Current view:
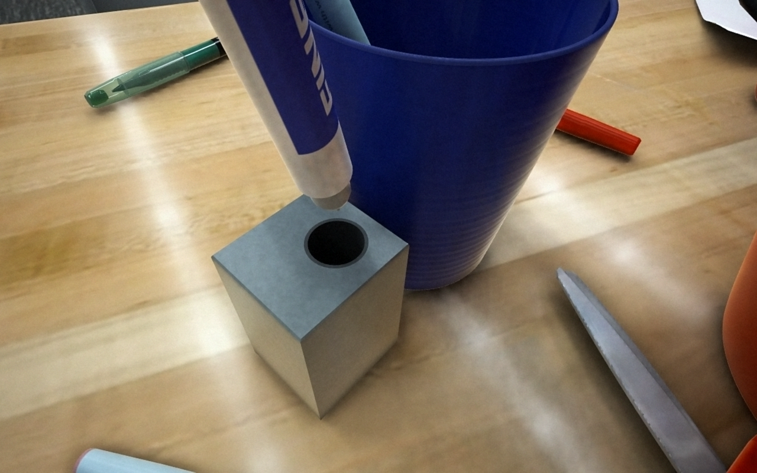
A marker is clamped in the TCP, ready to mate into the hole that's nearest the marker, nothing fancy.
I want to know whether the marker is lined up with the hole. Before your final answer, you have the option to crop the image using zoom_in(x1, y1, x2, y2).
zoom_in(150, 40, 480, 370)
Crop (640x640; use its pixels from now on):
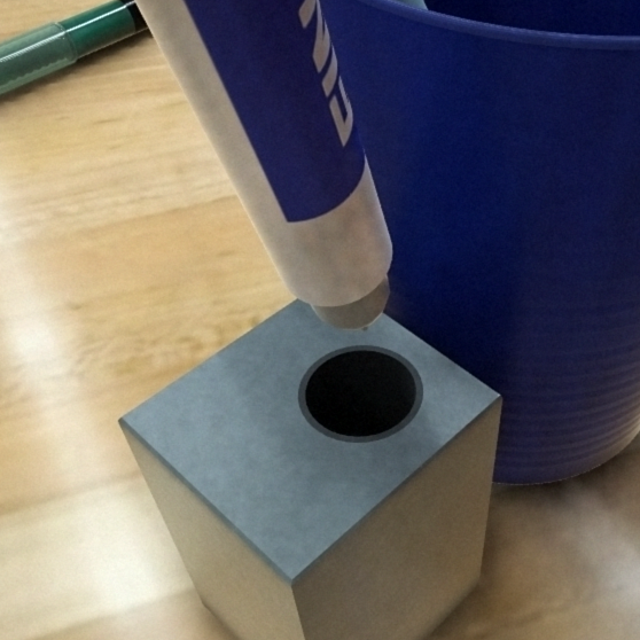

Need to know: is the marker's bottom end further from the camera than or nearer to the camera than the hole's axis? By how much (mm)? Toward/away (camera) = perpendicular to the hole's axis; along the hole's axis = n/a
0.4 mm further

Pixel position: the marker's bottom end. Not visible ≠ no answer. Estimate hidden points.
(364, 328)

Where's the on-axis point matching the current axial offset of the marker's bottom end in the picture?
(355, 331)

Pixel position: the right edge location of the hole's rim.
(416, 387)

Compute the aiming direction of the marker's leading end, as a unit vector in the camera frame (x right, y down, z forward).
[0.11, 0.42, 0.90]

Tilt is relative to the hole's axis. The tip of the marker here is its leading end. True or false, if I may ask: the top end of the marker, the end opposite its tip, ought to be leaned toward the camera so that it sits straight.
False

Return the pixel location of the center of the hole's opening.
(360, 391)

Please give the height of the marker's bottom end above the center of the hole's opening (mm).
11.2

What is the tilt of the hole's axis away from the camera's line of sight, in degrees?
39

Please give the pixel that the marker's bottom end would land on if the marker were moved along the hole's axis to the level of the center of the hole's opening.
(368, 388)
